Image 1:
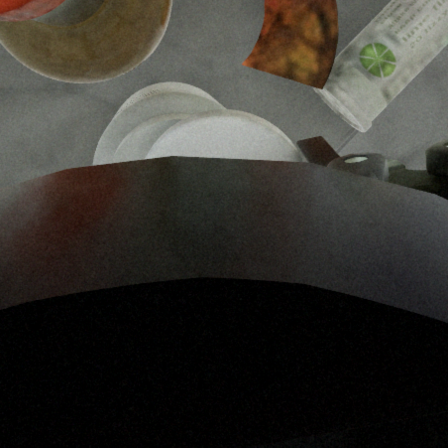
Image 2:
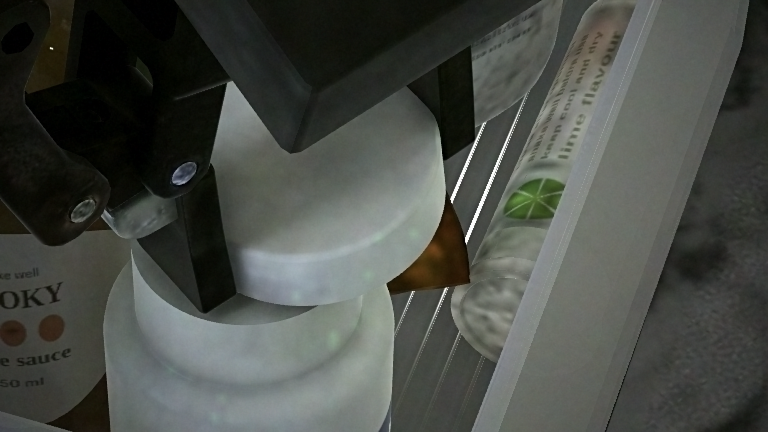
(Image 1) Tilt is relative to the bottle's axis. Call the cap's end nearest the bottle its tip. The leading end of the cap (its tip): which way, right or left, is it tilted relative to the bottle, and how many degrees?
Right, 6°
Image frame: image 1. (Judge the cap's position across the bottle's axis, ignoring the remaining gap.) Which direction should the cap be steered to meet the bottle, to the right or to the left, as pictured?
It should be steered to the left.
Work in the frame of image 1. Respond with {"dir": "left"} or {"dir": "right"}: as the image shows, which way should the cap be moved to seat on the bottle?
{"dir": "left"}
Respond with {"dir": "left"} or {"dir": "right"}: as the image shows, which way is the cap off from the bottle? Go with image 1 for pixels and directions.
{"dir": "right"}
